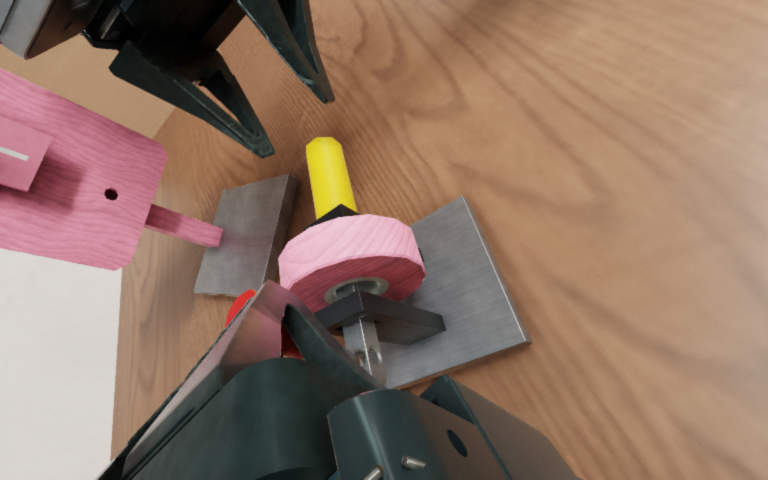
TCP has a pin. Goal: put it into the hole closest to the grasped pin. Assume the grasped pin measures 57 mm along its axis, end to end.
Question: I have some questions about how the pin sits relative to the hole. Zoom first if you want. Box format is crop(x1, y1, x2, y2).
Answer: crop(300, 300, 400, 400)
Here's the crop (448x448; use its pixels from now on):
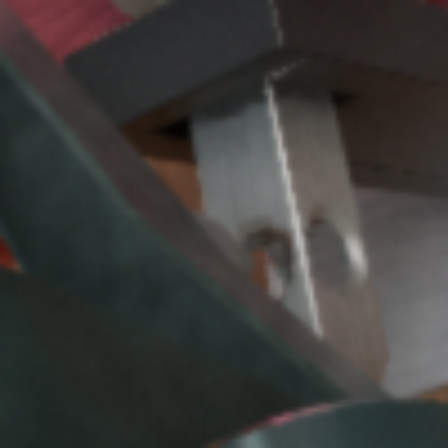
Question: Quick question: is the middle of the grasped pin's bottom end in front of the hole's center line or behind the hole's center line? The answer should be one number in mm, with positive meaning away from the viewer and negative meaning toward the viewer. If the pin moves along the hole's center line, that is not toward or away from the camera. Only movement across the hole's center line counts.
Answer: -0.7
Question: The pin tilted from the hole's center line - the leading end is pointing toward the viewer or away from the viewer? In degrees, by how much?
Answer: Unclear from this view: somewhere between 18° toward and 11° away. A closer look or another angle would help.
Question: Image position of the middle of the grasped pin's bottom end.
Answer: (245, 267)
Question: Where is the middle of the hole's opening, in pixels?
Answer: (258, 266)
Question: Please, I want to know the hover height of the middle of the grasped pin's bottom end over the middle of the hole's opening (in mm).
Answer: 2.7
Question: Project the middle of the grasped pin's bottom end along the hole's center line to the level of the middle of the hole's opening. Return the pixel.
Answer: (263, 268)
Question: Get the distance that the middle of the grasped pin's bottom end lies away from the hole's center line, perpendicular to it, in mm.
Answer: 0.8
